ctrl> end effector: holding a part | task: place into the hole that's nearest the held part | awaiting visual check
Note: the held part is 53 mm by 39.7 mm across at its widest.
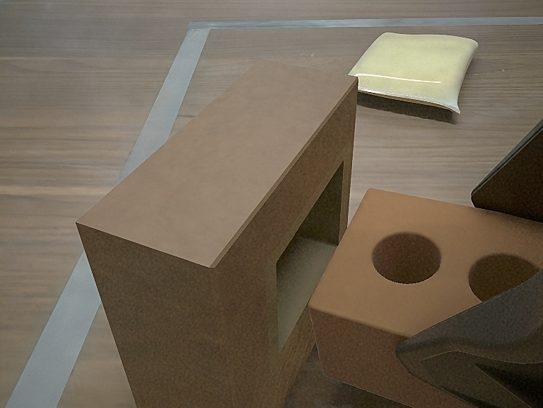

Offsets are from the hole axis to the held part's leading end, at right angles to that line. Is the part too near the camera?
No
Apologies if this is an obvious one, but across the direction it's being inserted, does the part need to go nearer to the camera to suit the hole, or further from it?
nearer
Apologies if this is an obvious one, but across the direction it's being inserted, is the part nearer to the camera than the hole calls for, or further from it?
further
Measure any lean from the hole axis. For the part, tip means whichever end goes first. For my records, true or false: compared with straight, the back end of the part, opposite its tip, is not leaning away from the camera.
True
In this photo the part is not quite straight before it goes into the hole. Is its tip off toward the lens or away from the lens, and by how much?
Away from the lens, 5°
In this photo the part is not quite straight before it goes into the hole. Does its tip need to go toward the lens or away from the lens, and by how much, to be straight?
Toward the lens, 5°
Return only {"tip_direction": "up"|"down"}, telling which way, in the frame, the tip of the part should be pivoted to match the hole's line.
{"tip_direction": "up"}
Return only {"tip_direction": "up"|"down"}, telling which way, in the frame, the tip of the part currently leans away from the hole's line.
{"tip_direction": "down"}
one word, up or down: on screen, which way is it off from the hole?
down
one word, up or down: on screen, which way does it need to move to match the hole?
up
